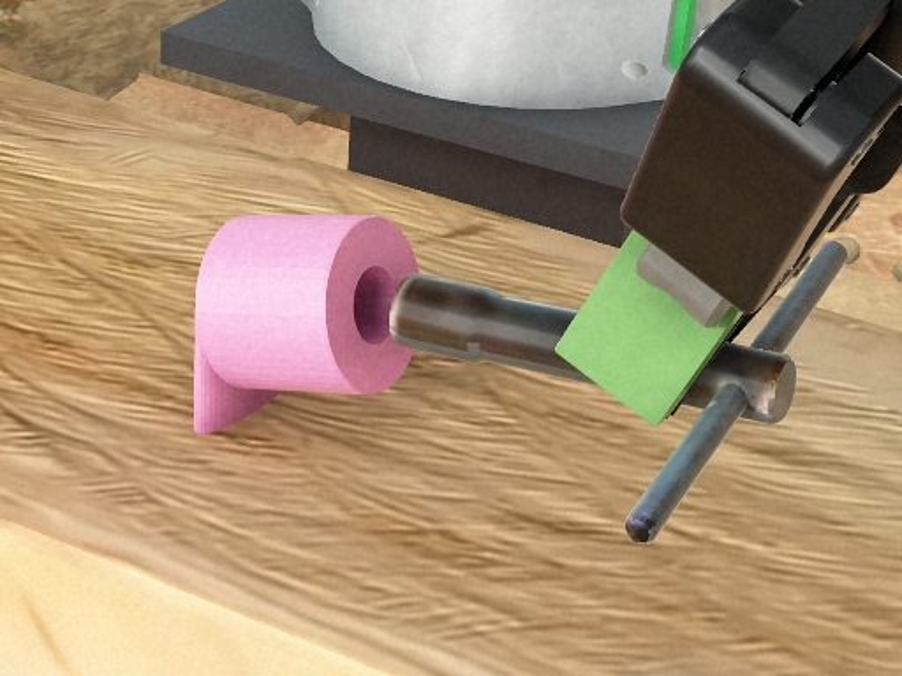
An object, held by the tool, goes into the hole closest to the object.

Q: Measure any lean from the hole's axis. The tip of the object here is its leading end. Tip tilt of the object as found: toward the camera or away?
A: As found, the tip is tilted 5.3° toward the camera.
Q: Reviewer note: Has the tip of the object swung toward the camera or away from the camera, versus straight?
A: The tip has swung 5.3° toward the camera.
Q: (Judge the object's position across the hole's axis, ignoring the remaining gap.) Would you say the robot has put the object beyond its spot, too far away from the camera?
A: No
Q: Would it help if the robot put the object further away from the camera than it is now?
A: Yes
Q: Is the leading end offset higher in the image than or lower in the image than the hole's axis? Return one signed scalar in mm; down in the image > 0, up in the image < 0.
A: 0.6
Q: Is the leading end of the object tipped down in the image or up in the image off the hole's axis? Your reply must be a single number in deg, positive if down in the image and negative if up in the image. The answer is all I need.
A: -9.3
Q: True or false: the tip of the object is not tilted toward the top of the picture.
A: False
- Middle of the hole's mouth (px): (375, 305)
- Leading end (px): (406, 309)
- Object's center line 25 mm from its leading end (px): (523, 334)
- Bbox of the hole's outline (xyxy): [353, 265, 396, 345]
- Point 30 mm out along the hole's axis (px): (509, 309)
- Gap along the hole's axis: 8.3 mm
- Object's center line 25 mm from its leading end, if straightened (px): (519, 312)
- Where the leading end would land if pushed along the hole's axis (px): (370, 308)
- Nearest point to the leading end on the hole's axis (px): (411, 306)
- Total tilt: 10.7 degrees
